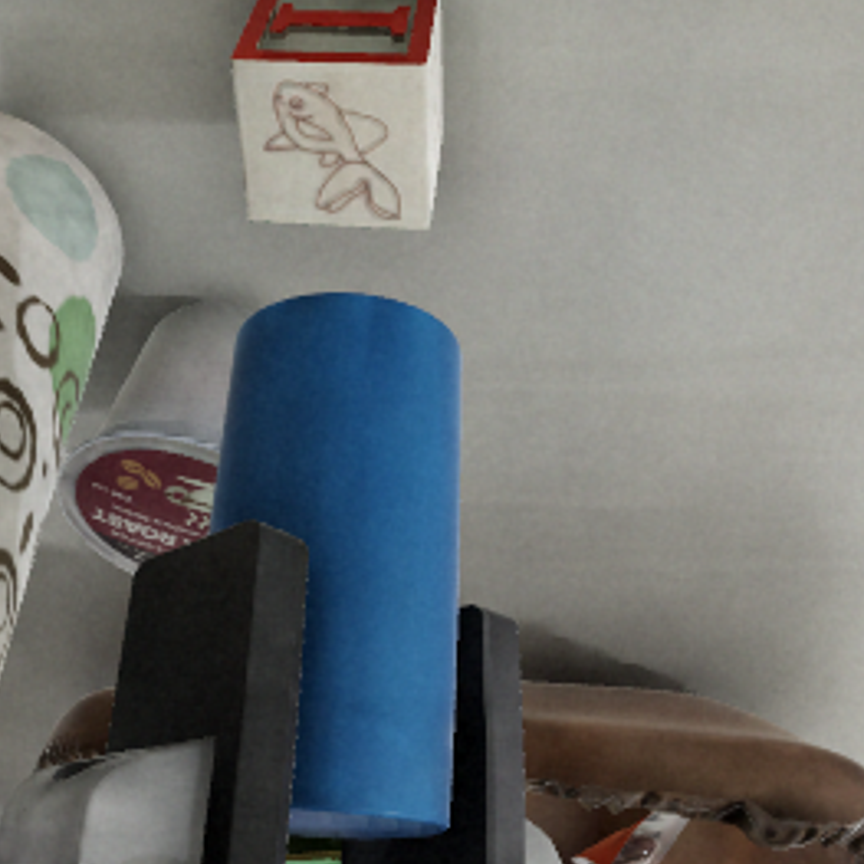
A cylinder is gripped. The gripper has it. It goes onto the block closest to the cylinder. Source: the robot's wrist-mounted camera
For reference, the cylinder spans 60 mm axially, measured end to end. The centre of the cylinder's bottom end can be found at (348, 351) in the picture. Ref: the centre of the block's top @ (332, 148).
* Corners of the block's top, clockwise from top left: (228, 59), (428, 64), (430, 230), (246, 221)
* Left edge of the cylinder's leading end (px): (234, 337)
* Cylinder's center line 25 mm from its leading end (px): (333, 532)
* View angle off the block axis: 34 degrees
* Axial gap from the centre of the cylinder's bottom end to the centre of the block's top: 38.8 mm
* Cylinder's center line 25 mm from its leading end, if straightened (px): (315, 500)
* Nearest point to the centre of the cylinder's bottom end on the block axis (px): (285, 314)
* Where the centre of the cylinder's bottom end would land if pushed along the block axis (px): (383, 181)
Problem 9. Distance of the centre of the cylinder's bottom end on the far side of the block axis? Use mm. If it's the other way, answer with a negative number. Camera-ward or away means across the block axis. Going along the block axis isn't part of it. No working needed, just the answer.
3.9
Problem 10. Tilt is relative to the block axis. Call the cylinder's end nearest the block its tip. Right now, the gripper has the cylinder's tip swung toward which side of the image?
Left
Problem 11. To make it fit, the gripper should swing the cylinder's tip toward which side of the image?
Right
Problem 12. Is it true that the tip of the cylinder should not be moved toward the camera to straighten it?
Yes
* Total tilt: 17 degrees
